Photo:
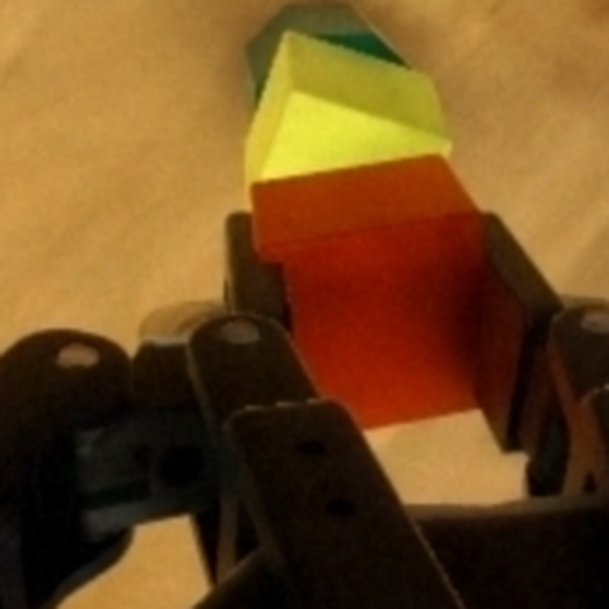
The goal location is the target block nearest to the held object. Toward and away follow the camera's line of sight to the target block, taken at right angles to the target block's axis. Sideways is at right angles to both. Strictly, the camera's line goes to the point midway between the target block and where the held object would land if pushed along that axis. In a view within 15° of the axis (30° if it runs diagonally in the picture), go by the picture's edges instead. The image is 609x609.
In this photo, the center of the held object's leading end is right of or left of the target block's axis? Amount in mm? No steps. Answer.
Left, 4 mm
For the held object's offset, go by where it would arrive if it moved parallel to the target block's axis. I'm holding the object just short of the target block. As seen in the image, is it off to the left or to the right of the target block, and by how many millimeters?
To the left, 4 mm
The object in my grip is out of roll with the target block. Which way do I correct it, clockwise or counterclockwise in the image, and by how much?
Clockwise, by 27°.
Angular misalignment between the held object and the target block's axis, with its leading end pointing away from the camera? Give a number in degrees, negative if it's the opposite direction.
1
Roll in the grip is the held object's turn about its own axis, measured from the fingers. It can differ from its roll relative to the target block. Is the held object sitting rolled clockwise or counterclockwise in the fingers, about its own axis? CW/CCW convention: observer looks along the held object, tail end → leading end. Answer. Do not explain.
Counterclockwise
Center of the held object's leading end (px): (357, 254)
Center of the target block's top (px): (349, 181)
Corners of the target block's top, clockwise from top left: (290, 88), (455, 140), (403, 267), (242, 222)
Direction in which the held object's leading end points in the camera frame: [-0.02, -0.28, 0.96]
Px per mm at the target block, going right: 5.2
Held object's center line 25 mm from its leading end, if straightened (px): (385, 325)
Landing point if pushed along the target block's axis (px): (329, 187)
